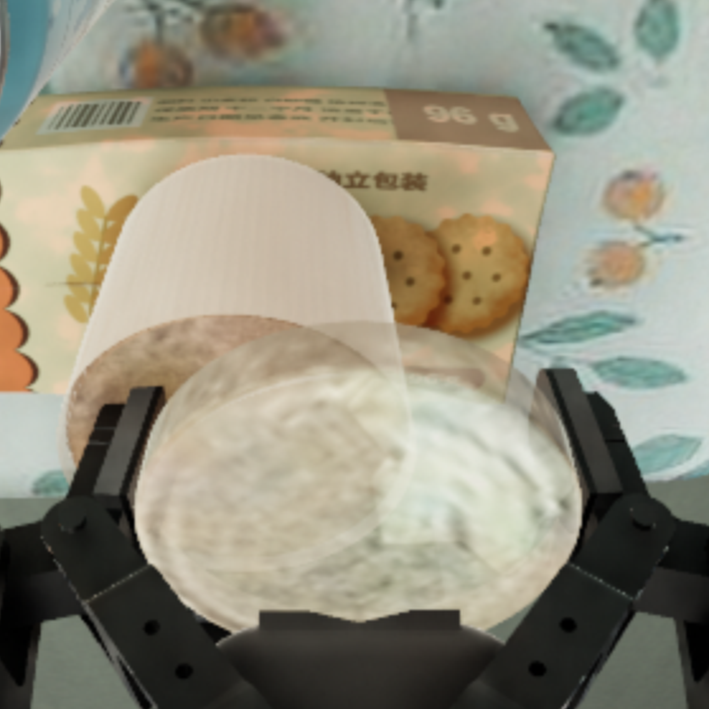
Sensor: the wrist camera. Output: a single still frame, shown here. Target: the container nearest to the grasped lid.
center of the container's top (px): (235, 454)
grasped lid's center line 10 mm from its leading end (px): (358, 537)
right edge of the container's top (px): (407, 452)
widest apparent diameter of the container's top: 342 px
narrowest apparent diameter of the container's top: 244 px
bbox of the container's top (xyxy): [66, 314, 408, 559]
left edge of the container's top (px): (68, 457)
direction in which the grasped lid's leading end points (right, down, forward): [-0.01, -0.71, 0.70]
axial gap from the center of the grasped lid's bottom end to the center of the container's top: 0.0214 m
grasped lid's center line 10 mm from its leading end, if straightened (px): (361, 536)
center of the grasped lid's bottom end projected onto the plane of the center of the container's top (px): (351, 418)
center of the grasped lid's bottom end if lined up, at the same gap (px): (231, 531)

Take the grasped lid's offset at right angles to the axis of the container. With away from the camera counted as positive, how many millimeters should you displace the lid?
10.1 mm

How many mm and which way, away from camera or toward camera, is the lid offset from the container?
10.1 mm toward the camera.
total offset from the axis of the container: 0.0266 m
